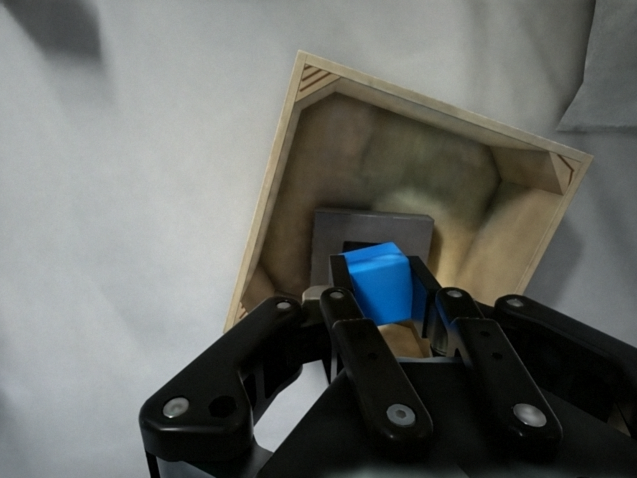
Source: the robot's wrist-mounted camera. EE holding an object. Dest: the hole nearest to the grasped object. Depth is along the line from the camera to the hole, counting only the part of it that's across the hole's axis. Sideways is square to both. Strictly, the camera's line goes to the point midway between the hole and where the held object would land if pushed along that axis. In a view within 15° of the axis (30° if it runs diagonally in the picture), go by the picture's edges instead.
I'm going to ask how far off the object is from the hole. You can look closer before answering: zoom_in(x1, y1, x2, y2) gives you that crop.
zoom_in(280, 160, 430, 310)
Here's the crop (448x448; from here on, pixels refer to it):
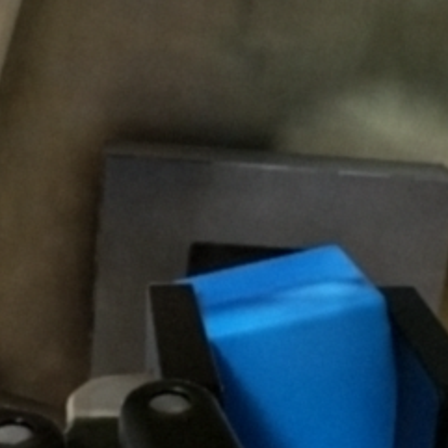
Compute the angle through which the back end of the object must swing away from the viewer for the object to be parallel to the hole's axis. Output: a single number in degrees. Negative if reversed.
2
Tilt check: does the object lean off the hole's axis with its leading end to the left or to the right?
Left
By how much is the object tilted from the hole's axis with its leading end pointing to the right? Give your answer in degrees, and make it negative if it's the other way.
-2
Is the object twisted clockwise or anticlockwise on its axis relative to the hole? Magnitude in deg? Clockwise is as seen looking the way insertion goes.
Anticlockwise, 17°
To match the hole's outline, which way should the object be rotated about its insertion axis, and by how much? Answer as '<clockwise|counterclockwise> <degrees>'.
clockwise 17
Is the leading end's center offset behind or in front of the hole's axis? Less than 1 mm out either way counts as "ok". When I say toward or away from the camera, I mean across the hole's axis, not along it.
In front
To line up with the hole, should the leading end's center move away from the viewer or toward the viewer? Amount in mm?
Away, 7.9 mm
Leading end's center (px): (266, 339)
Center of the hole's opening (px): (259, 315)
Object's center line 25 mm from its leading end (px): (294, 397)
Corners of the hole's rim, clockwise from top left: (189, 240), (345, 252), (326, 387), (176, 377)
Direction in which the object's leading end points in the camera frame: [-0.03, -0.24, 0.97]
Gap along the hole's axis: 30.6 mm
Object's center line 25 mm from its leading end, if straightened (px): (289, 404)
